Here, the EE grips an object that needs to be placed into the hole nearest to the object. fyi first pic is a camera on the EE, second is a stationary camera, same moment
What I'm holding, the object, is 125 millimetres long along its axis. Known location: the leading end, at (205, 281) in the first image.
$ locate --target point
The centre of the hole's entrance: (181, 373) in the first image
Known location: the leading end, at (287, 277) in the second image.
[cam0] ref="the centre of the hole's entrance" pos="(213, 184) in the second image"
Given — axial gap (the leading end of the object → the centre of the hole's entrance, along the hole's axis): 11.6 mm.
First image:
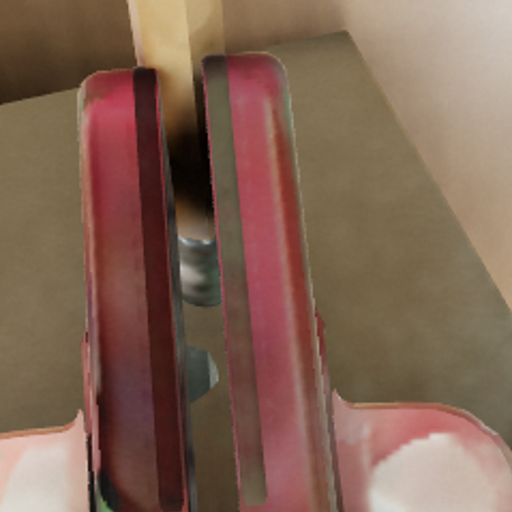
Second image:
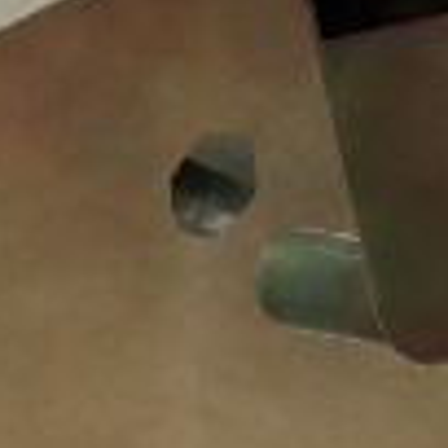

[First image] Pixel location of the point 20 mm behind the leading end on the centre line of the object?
(192, 165)
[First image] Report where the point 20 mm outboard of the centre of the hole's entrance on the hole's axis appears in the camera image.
(167, 243)
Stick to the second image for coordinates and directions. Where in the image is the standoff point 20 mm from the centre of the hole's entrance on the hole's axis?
(409, 272)
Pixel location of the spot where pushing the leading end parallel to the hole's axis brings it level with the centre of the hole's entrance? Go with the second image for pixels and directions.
(175, 226)
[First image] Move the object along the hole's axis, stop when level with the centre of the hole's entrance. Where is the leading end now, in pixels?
(211, 354)
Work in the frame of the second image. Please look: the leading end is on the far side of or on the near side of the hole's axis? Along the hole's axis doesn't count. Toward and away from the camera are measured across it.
Near side
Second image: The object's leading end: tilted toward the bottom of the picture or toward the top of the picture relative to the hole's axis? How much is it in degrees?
10 deg down
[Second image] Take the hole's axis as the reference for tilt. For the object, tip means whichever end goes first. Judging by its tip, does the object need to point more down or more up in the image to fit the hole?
up
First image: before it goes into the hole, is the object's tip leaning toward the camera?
no
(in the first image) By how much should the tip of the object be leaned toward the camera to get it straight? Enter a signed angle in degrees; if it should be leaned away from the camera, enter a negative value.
10°
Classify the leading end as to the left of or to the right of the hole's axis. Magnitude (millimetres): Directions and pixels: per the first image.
3.3 mm right
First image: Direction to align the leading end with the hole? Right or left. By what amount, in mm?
3.3 mm left
